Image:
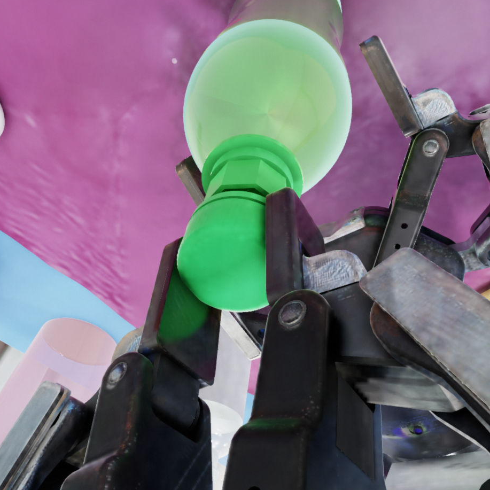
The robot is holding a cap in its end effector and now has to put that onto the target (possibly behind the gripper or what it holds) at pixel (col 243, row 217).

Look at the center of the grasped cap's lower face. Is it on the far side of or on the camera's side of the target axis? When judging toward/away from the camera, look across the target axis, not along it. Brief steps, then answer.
Leading end at (240, 236), target at (243, 217)
Gap along the axis ≈ 5.2 mm
Pushed straight on, it lands at (242, 225)
Its miss has a component of 7.1 px away from the camera
Scale that way ≈ 2.69 px/mm
Offset = 7.1 / 2.69 = 2.6 mm
=> Far side
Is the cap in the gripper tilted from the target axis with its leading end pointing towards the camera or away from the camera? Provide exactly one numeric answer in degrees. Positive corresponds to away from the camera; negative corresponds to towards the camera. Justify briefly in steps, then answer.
Leading end at (240, 236)
10 mm back along its center line: (235, 258)
If it were straight, that would be at (235, 261)
The difference has a component of 2.4 px towards the camera
At about 2.69 px/mm, that's 2.4 / 2.69 = 0.9 mm
Its back end leans asin(0.9 / 10) = 5° that way, so its leading end points away from the camera
=> 5
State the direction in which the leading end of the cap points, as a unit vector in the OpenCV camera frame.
[0.15, -0.61, 0.78]
